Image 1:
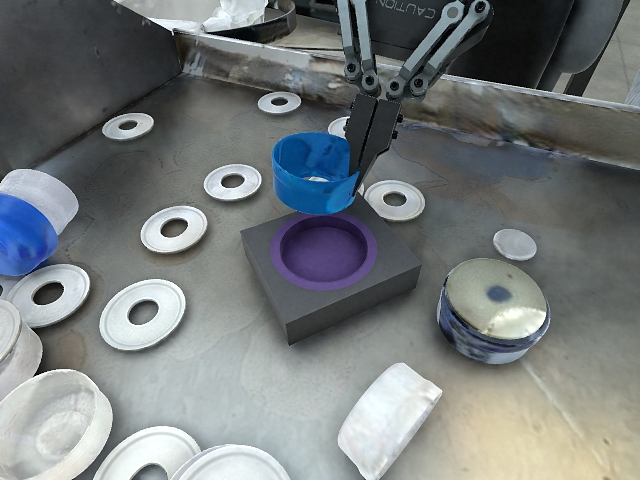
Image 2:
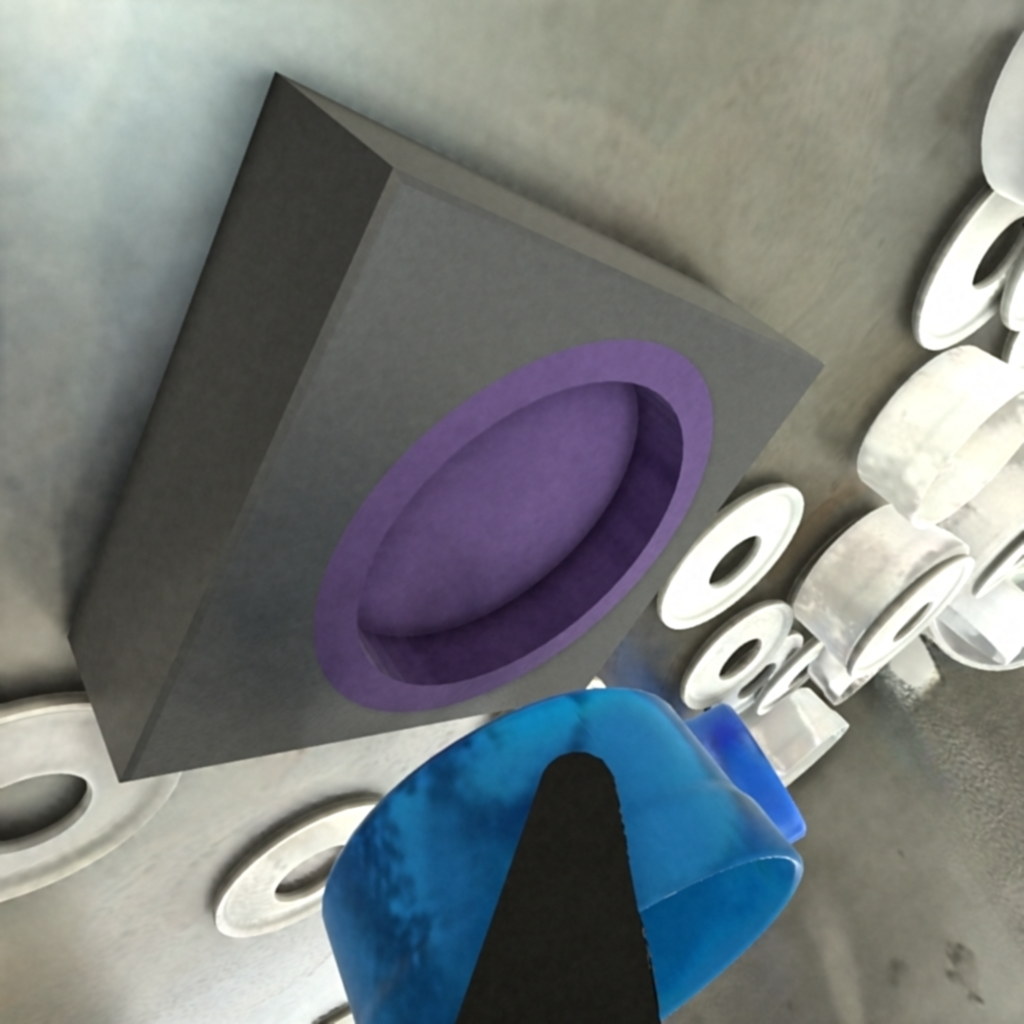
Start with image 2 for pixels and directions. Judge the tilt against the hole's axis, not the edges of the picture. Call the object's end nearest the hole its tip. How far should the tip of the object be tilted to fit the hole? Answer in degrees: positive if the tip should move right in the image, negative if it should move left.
-4°

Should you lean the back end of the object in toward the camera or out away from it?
away

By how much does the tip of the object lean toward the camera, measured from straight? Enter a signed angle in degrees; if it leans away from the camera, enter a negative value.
-6°

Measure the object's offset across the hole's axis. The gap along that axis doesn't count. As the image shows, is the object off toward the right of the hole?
No

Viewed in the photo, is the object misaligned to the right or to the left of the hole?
Left

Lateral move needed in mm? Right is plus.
27 mm

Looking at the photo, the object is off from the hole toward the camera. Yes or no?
No

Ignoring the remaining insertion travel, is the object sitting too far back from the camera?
Yes.
